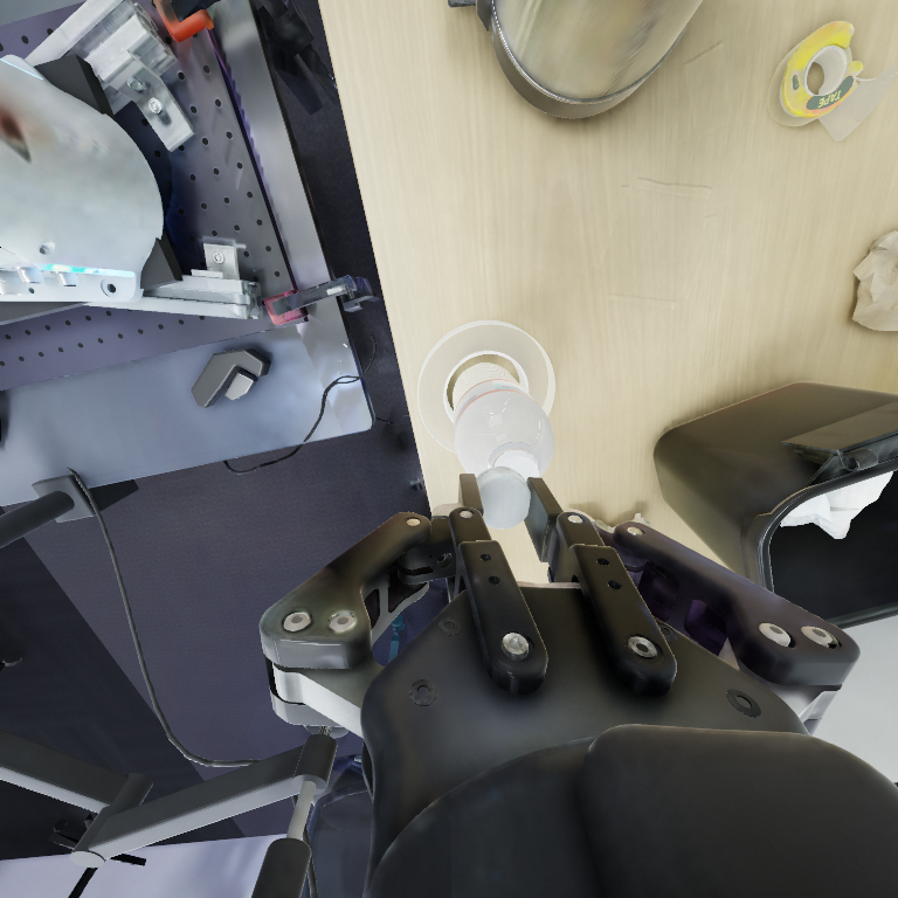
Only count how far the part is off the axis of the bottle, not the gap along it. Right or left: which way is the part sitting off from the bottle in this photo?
left

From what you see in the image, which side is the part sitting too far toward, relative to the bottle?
The left

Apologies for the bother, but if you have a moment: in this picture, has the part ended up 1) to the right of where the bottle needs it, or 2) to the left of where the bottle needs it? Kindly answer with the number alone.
2

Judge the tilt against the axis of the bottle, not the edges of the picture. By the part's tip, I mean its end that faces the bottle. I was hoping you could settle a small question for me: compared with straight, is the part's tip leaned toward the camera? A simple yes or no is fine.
No
